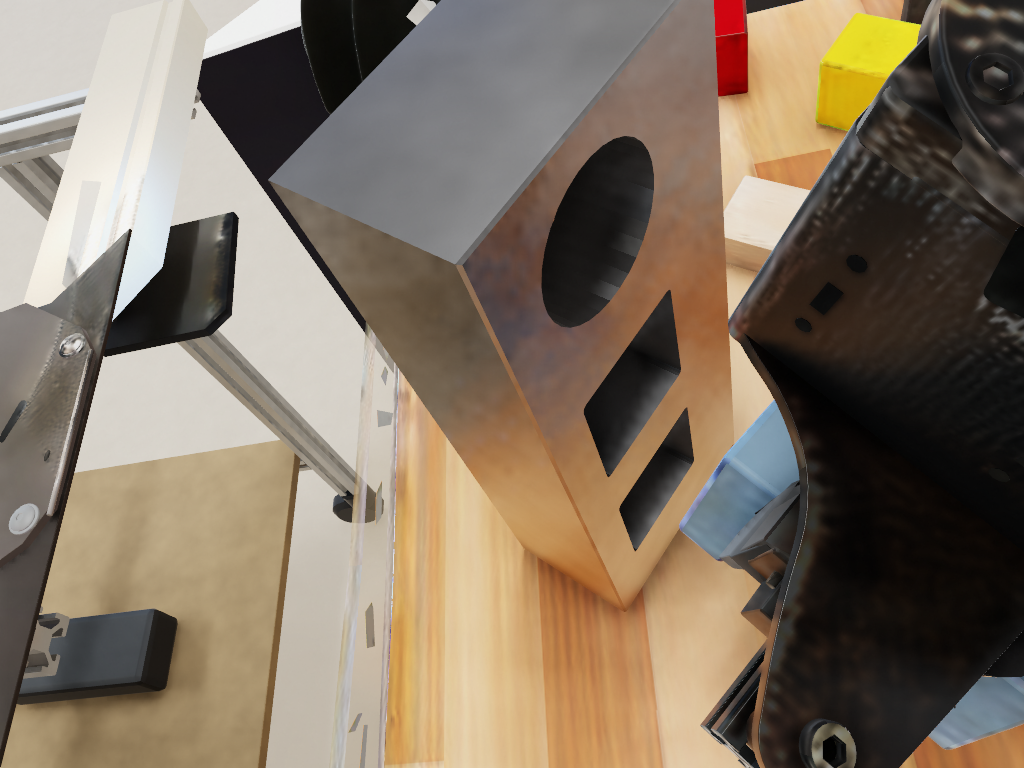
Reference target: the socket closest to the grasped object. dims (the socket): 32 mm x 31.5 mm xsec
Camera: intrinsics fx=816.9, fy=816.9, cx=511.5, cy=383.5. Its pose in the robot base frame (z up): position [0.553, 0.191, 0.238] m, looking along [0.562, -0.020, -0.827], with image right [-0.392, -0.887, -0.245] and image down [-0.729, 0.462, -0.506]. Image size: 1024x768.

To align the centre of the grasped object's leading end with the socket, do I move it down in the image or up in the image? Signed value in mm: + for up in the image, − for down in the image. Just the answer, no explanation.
2.1
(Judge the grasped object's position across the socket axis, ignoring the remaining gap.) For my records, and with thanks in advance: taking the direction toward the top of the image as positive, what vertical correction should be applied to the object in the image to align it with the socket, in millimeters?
+2.1 mm
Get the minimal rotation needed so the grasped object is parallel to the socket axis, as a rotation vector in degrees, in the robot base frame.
[-6, 11, 7]
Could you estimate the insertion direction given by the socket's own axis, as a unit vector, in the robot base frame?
[0.87, 0.49, 0.00]
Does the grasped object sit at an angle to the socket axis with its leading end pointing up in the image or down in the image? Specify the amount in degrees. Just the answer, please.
up, 12°
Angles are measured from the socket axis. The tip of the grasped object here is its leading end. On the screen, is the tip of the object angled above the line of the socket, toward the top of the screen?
Yes
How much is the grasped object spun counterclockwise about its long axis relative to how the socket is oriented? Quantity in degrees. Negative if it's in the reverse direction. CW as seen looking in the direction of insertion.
-17
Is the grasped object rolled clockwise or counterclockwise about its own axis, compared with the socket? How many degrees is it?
clockwise, 17°
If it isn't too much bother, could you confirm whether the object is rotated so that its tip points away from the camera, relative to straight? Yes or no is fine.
No
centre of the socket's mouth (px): (637, 388)
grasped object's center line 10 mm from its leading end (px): (781, 481)
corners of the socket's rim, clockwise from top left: (670, 287), (682, 370), (607, 479), (582, 409)
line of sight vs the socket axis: 69°
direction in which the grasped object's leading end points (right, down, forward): [-0.74, -0.60, 0.31]
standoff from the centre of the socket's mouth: 24.1 mm
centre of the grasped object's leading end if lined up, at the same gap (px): (742, 438)
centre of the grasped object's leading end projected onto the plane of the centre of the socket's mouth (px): (633, 397)
